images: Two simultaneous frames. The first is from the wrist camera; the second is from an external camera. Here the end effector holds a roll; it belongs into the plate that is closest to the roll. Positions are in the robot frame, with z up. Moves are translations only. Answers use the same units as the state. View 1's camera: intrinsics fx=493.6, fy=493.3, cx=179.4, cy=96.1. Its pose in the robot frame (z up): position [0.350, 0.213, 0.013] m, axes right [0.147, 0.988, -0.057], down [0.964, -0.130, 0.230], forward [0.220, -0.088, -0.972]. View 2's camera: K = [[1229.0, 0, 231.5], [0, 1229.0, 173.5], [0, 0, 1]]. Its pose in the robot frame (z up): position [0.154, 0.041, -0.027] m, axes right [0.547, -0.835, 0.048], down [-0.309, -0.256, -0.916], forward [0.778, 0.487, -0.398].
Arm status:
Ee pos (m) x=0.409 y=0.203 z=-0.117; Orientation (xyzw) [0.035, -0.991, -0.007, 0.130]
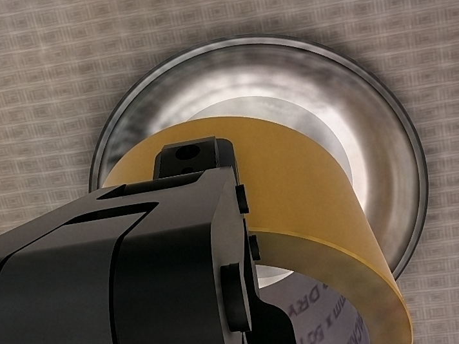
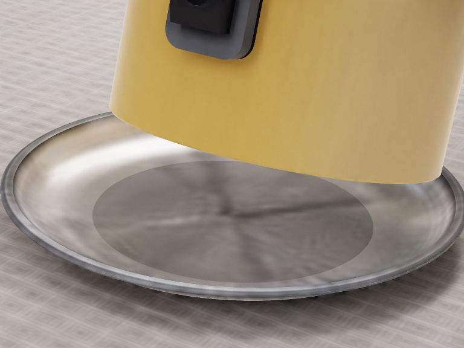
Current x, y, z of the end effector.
x=0.409 y=0.203 z=-0.117
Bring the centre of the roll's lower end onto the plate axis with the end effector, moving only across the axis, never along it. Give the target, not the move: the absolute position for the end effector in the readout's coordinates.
x=0.410 y=0.216 z=-0.117
